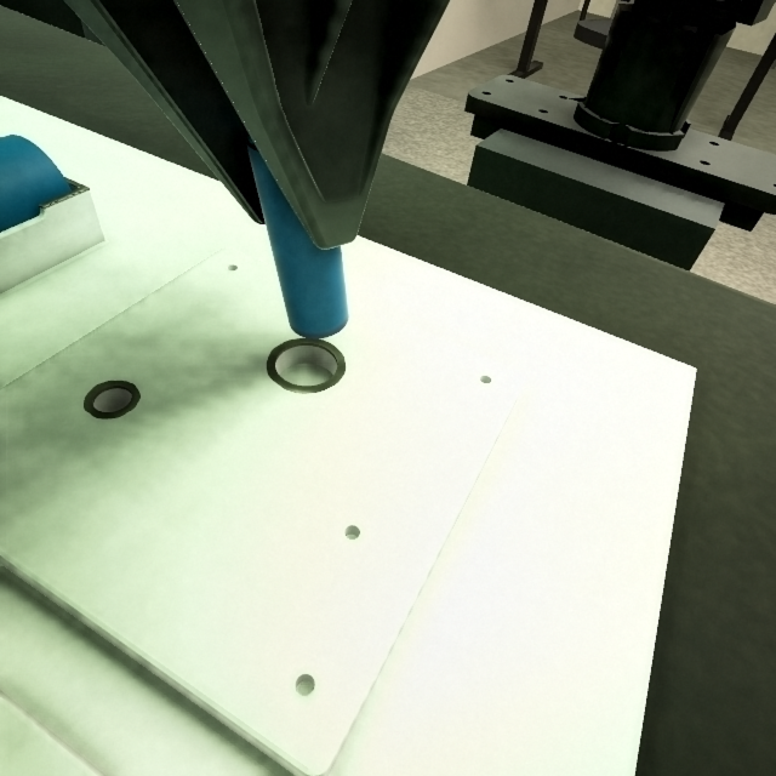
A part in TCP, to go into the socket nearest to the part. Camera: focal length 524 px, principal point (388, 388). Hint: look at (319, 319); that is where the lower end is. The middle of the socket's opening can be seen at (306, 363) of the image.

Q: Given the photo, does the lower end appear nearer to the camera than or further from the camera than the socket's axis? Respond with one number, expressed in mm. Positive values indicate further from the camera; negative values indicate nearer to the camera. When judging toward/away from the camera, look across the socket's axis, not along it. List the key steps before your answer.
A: Lower end at (319, 319), socket at (306, 363)
Gap along the axis ≈ 12.5 mm
Pushed straight in, it lands at (318, 353)
Its miss has a component of 10.6 px further from the camera
Scale that way ≈ 2.45 px/mm
Offset = 10.6 / 2.45 = 4.3 mm
Final answer: 4.3
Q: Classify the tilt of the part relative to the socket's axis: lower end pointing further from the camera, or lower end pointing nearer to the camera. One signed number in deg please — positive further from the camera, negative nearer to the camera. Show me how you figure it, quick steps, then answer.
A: If it were straight, the part would be seen about 51° from end-on
It's seen about 48° from end-on
Its back end leans 51 - 48 = 3° nearer to the camera, so its lower end points further from the camera
Final answer: 3
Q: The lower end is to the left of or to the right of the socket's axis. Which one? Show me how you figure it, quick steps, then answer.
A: Lower end at (319, 319), socket at (306, 363)
Gap along the axis ≈ 12.5 mm
Pushed straight in, it lands at (318, 353)
Its miss has a component of 11.7 px to the right
Scale that way ≈ 3.6 px/mm
Offset = 11.7 / 3.6 = 3.2 mm
Final answer: right
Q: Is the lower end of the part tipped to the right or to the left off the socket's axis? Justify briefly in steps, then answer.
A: Lower end at (319, 319)
20 mm back along its center line: (308, 256)
If it were straight, that would be at (320, 253)
The difference has a component of 12.7 px to the left
At about 4.23 px/mm, that's 12.7 / 4.23 = 3.0 mm
Its back end leans asin(3.0 / 20) = 9° that way, so its lower end points to the right
Final answer: right
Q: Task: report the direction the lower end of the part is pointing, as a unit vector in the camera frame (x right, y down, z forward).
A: [0.03, 0.64, 0.76]
